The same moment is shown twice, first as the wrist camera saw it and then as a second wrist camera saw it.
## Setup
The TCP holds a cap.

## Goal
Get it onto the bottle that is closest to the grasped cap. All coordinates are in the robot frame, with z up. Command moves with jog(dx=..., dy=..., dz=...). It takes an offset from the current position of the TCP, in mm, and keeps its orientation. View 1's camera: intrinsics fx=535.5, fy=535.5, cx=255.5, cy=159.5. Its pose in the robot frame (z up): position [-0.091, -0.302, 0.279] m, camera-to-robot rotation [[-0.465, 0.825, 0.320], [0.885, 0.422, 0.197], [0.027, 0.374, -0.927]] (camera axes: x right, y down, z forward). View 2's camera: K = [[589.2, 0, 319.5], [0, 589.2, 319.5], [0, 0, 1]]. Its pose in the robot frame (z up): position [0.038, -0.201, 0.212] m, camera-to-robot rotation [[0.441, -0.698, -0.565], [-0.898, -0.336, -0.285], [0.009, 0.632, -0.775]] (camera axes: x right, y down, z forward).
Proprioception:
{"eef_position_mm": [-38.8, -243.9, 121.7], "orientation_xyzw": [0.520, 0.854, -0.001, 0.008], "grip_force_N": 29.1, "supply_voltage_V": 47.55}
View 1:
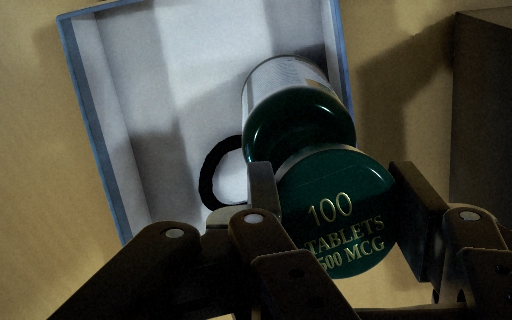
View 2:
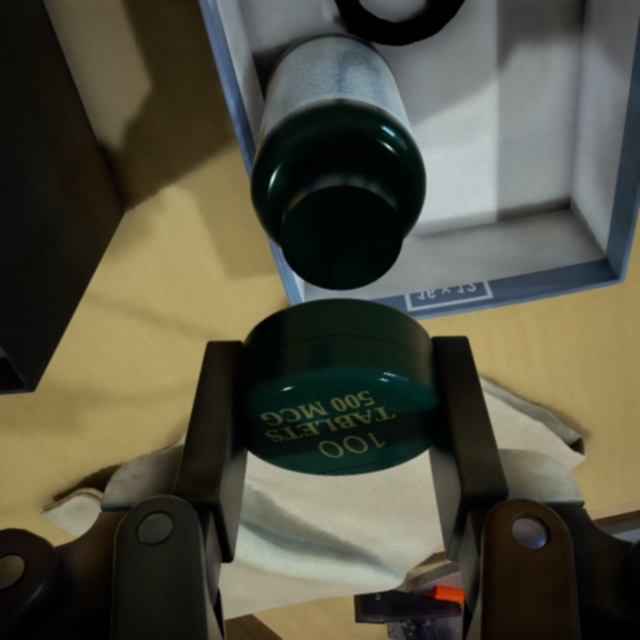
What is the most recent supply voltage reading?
47.55 V

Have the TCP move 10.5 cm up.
jog(dx=0.0, dy=0.0, dz=105.0)
